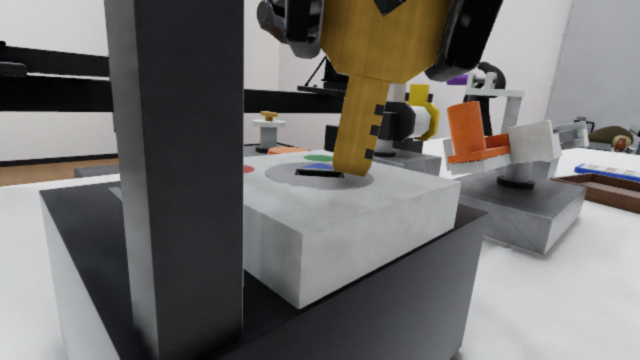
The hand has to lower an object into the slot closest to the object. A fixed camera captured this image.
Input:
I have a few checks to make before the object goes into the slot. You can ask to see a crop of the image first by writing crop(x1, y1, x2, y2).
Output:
crop(230, 0, 440, 210)
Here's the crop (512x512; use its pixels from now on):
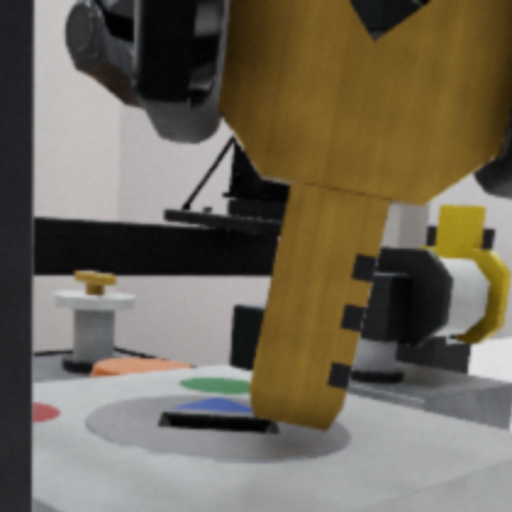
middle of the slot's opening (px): (218, 422)
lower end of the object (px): (289, 423)
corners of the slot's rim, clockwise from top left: (167, 413), (270, 419), (273, 432), (163, 425)
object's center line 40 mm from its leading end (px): (377, 21)
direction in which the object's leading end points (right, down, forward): [-0.19, 0.96, 0.23]
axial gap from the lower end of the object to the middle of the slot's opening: 1.6 mm
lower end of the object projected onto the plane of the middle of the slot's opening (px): (288, 437)
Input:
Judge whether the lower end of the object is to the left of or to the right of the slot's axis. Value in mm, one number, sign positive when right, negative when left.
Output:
7.8
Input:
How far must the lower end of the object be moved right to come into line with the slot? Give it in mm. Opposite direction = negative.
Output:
-7.8
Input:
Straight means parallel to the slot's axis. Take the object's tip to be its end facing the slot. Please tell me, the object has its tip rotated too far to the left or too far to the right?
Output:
Too far to the left.
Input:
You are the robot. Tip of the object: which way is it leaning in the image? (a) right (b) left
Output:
b
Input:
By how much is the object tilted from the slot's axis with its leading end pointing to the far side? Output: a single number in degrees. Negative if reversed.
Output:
-2
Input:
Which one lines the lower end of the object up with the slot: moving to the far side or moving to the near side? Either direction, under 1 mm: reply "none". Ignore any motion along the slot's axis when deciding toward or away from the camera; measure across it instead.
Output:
far side
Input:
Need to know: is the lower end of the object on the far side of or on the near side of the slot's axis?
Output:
near side
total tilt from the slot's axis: 7°
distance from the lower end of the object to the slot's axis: 9.0 mm
